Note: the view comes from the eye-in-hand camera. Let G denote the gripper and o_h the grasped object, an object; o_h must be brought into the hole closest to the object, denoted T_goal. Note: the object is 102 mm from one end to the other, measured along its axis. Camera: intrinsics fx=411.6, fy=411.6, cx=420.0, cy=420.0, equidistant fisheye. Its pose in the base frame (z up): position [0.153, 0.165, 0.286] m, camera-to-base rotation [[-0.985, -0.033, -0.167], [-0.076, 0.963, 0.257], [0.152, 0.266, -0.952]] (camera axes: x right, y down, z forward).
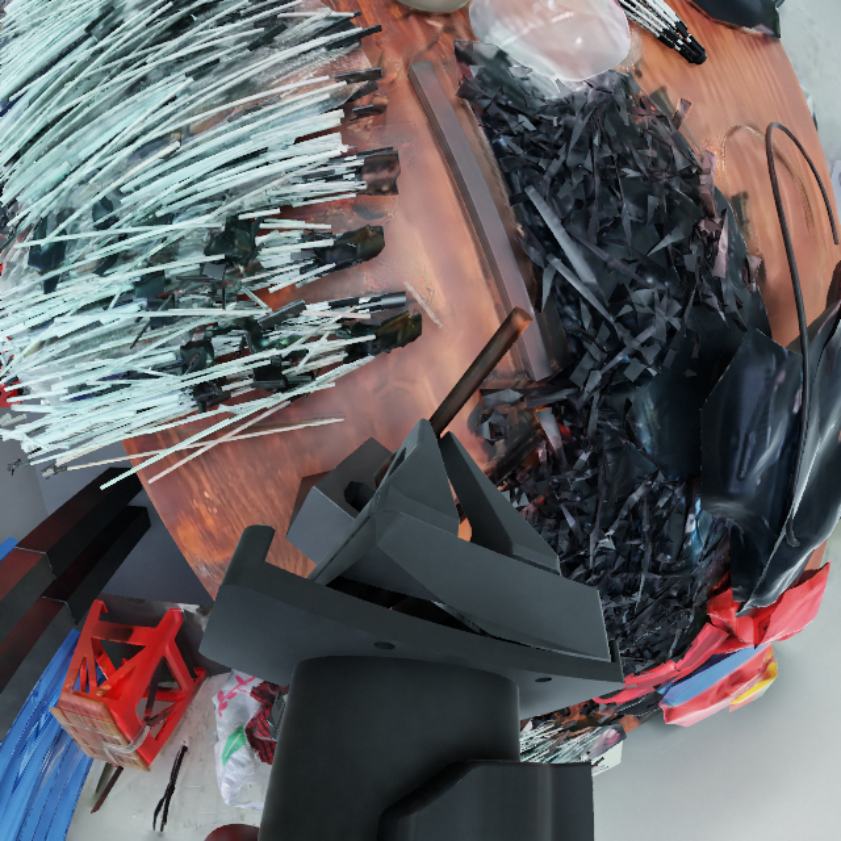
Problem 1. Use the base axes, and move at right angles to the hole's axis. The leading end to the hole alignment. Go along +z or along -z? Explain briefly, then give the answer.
Move right ≈ -7.5 mm, along [-0.83, 0.49, 0.28]
Move farther from the camera ≈ 3.8 mm, along [-0.42, -0.19, -0.89]
z: -7.5 × 0.28 + 3.8 × -0.89 = -5.5 mm
Answer: -z
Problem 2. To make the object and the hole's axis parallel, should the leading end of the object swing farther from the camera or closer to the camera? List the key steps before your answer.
If it were straight, the object would be seen about 50° from end-on
It's seen about 44° from end-on
Its back end leans 50 - 44 = 6° closer to the camera, so its leading end points farther from the camera
Answer: closer
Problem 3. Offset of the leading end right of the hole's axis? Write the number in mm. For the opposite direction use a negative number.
+7.5
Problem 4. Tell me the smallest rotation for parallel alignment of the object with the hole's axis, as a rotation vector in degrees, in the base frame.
[5, -2, 0]
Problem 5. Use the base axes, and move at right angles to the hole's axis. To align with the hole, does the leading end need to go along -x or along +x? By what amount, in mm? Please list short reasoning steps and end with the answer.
Move right ≈ -7.5 mm, along [-0.83, 0.49, 0.28]
Move farther from the camera ≈ 3.8 mm, along [-0.42, -0.19, -0.89]
x: -7.5 × -0.83 + 3.8 × -0.42 = 4.6 mm
Answer: +x, 4.6 mm
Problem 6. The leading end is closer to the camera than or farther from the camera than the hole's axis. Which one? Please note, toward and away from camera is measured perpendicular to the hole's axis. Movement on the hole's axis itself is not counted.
closer
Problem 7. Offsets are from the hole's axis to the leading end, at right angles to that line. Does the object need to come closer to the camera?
No.
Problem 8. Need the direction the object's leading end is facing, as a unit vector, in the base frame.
[0.36, 0.81, -0.45]
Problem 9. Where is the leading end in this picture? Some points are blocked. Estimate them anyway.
(387, 487)
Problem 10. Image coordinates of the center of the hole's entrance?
(361, 496)
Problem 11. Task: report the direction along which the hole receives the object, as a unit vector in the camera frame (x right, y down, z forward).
[-0.49, 0.71, 0.50]
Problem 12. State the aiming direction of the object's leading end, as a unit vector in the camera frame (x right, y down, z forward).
[-0.49, 0.65, 0.58]
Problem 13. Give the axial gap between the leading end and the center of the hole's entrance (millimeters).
18.0 mm
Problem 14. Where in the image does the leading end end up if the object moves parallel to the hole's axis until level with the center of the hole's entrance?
(370, 509)
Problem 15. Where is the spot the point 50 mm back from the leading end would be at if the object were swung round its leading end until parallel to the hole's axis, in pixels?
(442, 409)
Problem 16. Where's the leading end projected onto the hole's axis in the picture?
(376, 473)
